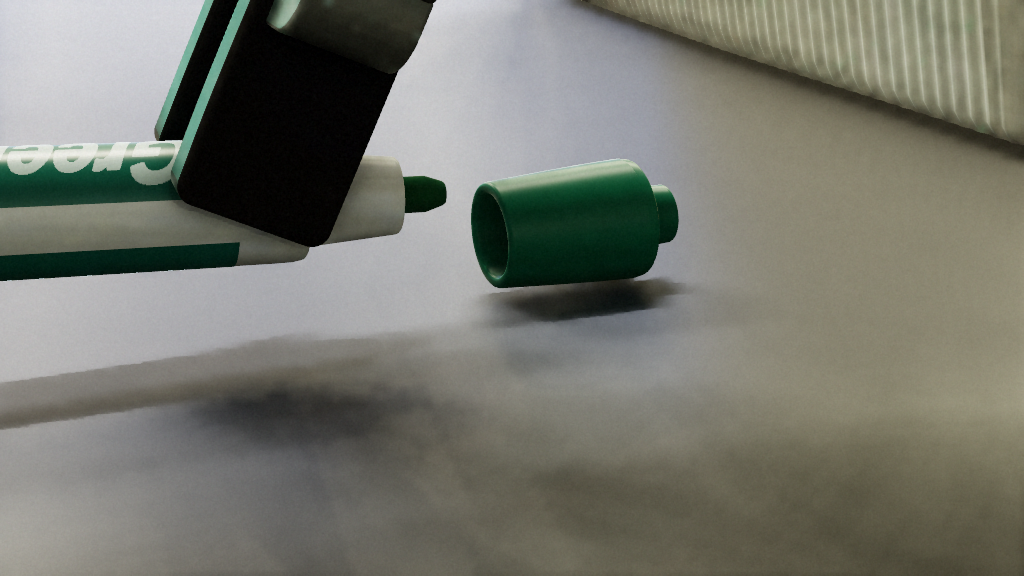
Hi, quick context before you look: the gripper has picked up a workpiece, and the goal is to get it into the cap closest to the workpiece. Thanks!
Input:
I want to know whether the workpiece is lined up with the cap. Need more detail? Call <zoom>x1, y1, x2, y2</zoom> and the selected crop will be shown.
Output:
<zoom>300, 70, 570, 340</zoom>
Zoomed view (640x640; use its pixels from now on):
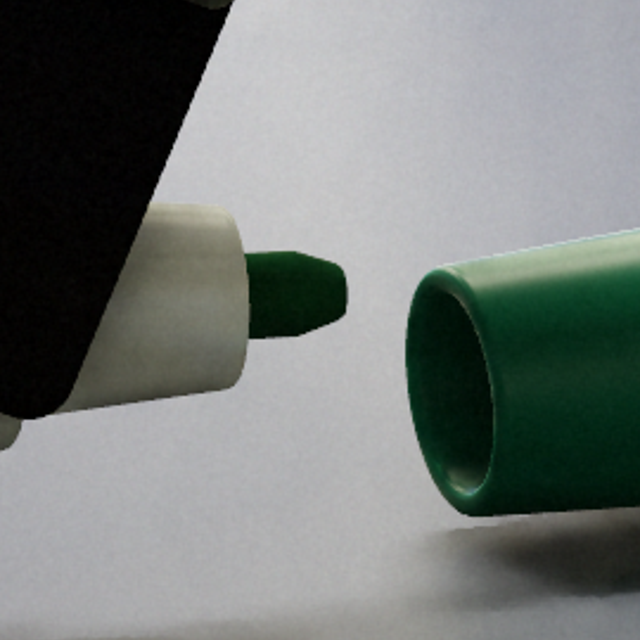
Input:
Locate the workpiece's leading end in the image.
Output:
[343, 291]
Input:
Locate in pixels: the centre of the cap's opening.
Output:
[452, 392]
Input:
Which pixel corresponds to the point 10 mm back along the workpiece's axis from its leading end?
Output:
[181, 299]
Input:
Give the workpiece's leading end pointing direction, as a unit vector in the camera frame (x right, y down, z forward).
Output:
[0.96, -0.06, 0.28]
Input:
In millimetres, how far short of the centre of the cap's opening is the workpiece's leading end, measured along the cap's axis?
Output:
8.4 mm
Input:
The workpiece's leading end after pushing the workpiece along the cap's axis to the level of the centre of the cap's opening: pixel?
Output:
[472, 273]
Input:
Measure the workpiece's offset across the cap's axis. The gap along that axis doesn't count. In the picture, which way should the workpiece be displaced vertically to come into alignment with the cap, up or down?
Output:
Down
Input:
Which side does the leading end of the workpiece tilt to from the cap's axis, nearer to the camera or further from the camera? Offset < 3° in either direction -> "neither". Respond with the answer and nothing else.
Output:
Nearer
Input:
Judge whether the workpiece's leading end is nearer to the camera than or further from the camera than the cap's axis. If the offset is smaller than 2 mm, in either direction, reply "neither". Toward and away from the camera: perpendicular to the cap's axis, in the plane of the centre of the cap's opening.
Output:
Nearer
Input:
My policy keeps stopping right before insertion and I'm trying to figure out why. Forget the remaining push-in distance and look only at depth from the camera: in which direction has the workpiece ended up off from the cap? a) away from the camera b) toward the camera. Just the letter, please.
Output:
b
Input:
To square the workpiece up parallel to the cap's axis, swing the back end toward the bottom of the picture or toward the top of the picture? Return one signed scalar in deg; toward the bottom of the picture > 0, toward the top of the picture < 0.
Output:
5.1
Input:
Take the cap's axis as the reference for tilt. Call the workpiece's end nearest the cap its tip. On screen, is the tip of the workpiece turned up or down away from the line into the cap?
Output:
down
